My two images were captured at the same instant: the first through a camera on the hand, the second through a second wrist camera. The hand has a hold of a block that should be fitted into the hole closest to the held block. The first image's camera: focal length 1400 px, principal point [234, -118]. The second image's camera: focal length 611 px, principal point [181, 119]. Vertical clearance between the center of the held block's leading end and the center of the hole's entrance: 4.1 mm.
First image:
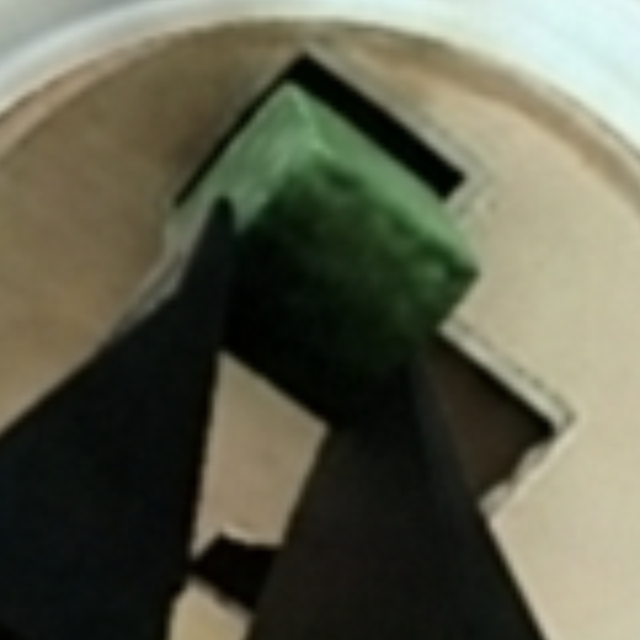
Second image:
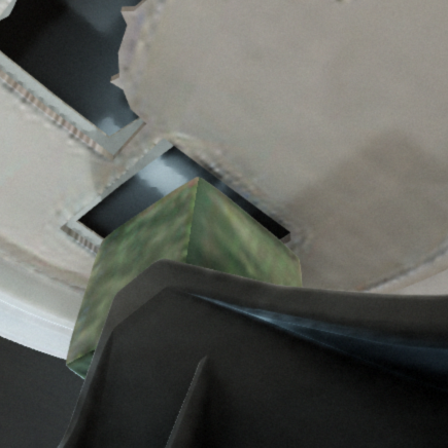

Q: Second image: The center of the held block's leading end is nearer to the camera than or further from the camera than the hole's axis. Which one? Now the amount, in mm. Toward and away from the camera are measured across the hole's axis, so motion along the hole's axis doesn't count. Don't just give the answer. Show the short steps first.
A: The second image: leading end at [199, 246], hole at [176, 233]
The first image: leading end at [300, 209], hole at [331, 190]
Let g be the gap along the axis, d the offset away from the second image's camera, and s the offset to the right in the second image
s ≈ 5.0 mm
In the second image it looks 2.3 mm out along the axis: 0.72 g + 0.7 d - 0.02 s = 2.3
In the first image it looks 1.8 mm out along the axis: 0.4 g - 0.91 d - 0.14 s = 1.8
Solving: g = 4.2 mm, d = -0.9 mm
So: Nearer, 0.9 mm

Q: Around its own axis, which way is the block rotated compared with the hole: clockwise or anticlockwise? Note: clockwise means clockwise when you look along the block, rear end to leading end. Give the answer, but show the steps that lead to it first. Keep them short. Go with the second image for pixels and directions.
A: Across its leading end, its midline runs from [146, 205] to [248, 284]
Matched to the hole, that would run from [144, 207] to [250, 283]
So it's rolled about 2° clockwise
So: Clockwise

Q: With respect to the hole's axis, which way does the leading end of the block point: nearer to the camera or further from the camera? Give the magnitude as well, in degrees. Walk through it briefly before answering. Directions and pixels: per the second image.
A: If it were straight, the block would be seen about 47° from end-on
It's seen about 49° from end-on
Its rear end leans 49 - 47 = 2° further from the camera, so its leading end points nearer to the camera
So: Nearer, 2°

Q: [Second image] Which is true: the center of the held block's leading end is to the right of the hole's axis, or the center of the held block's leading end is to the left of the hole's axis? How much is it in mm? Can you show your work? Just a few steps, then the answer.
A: Leading end at [199, 246], hole at [176, 233]
Gap along the axis ≈ 4.1 mm
Pushed straight in, it lands at [200, 232]
Its miss has a component of 23.9 px to the right
Scale that way ≈ 4.77 px/mm
Offset = 23.9 / 4.77 = 5.0 mm
So: Right, 5.0 mm

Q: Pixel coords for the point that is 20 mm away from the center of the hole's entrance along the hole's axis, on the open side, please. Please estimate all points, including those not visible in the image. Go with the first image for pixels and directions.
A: [343, 248]

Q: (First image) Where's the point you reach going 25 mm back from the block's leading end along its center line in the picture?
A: [325, 280]

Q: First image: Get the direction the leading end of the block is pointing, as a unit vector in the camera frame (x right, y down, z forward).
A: [-0.09, -0.15, 0.99]

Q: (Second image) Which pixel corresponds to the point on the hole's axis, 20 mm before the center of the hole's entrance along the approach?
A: [169, 313]

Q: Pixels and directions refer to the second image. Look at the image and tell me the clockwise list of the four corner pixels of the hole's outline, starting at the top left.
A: [57, 230], [164, 137], [297, 236], [184, 310]

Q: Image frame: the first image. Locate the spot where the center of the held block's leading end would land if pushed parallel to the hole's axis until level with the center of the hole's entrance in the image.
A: [298, 198]

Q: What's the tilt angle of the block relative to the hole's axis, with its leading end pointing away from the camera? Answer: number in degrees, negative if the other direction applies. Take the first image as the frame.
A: 1
